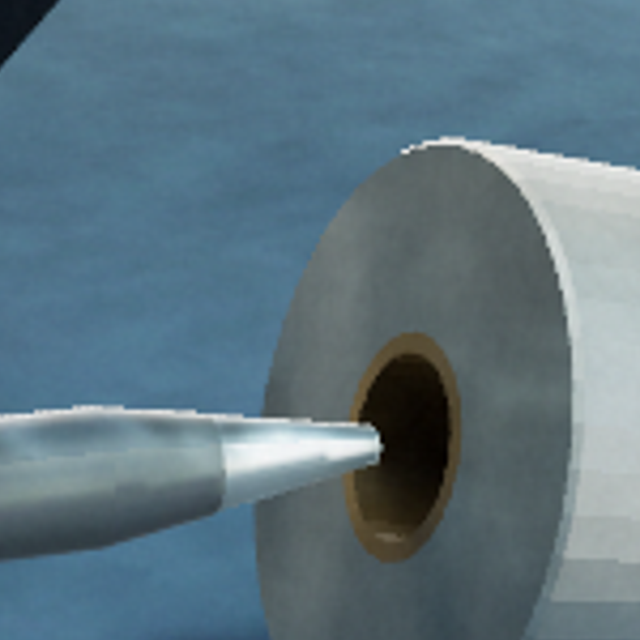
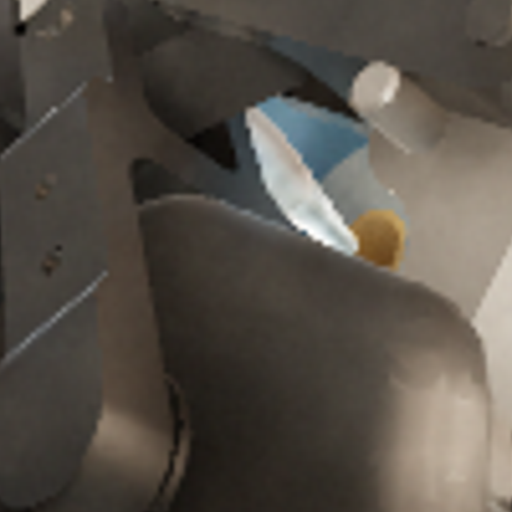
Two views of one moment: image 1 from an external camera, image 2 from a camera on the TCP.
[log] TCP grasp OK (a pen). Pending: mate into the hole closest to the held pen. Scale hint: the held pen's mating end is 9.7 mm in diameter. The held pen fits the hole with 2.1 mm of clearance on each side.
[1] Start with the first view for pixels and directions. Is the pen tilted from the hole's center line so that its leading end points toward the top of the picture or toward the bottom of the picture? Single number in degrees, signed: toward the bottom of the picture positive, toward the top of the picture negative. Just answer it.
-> -11
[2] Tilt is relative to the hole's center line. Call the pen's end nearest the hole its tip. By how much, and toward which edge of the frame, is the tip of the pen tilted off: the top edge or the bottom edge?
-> 11° toward the top edge
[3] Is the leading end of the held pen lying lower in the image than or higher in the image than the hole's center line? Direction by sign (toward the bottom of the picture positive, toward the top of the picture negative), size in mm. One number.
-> 0
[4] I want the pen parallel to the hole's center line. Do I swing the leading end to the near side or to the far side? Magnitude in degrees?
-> far side, 6°
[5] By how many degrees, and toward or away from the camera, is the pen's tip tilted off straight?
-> 6 degrees, toward the camera.
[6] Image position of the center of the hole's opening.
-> (400, 446)
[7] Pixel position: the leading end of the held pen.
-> (372, 444)
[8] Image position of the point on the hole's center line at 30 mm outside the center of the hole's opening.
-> (3, 412)
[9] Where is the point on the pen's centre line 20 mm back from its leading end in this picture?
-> (100, 477)
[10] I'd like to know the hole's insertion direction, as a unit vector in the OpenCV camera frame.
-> [0.75, 0.17, 0.65]
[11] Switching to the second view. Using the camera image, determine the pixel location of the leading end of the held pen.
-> (351, 250)
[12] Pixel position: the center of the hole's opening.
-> (363, 258)
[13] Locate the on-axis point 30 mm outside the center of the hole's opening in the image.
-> (227, 150)
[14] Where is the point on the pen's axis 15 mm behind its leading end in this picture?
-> (285, 184)
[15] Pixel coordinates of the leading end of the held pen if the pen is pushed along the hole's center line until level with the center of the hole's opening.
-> (362, 259)
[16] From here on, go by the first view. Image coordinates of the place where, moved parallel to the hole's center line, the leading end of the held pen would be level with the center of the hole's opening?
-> (401, 447)
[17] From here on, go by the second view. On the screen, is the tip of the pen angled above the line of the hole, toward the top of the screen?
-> No
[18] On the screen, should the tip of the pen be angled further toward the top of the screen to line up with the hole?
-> Yes
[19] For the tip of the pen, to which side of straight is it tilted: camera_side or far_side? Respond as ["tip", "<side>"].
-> ["tip", "camera_side"]
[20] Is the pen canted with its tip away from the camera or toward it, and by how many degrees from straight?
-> Tip toward the camera, 11°
